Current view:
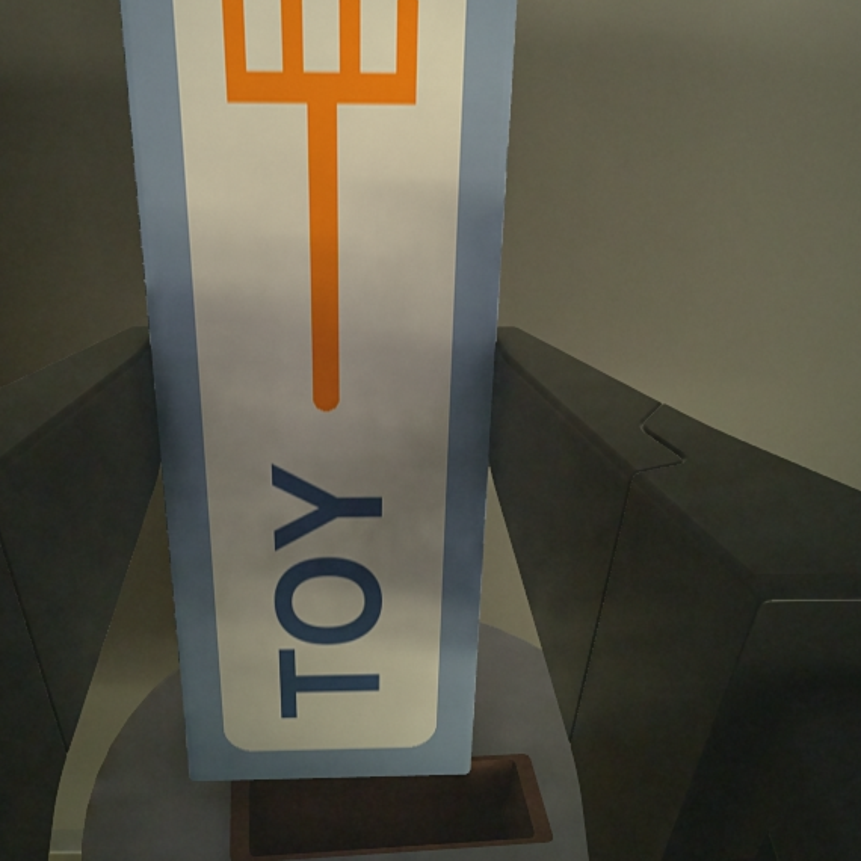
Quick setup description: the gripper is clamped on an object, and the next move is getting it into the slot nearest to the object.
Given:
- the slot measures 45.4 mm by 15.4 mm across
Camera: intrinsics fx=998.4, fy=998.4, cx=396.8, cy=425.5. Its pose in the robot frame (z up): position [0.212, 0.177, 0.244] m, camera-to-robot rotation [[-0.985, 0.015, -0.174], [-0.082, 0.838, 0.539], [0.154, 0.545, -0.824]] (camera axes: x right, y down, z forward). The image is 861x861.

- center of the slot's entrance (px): (389, 804)
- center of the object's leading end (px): (331, 751)
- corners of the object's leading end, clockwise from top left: (199, 727), (461, 721), (470, 776), (188, 783)
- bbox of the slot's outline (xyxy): [248, 758, 535, 856]
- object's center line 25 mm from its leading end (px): (329, 617)
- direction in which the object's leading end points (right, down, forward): [-0.02, 0.91, 0.41]
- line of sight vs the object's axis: 47.6 deg
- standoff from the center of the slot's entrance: 13.0 mm
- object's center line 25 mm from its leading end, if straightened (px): (339, 634)
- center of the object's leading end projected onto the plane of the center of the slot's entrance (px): (327, 804)
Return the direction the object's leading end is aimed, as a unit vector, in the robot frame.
[-0.04, 0.99, 0.15]
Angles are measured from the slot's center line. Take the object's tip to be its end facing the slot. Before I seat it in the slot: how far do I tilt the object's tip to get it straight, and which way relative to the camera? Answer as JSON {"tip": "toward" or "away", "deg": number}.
{"tip": "away", "deg": 8.2}
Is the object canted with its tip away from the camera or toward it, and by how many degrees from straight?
Tip toward the camera, 8.2°
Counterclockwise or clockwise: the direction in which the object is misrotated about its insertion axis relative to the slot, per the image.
clockwise
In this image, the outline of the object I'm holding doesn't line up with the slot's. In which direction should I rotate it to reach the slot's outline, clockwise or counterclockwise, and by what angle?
Counterclockwise, 4.9°.
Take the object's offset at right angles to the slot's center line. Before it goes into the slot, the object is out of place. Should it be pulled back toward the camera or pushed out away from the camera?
Pushed out
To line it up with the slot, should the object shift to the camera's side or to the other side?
the other side
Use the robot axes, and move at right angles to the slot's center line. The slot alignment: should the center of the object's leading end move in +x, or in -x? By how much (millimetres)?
10.0 mm -x
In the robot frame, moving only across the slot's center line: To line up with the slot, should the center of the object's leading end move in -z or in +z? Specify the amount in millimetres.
1.0 mm +z
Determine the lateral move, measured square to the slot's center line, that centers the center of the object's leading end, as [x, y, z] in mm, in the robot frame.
[-10.0, 0.0, 1.0]
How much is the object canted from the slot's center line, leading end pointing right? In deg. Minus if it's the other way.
4.1
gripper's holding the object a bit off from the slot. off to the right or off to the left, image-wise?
to the left
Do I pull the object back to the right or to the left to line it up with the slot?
right
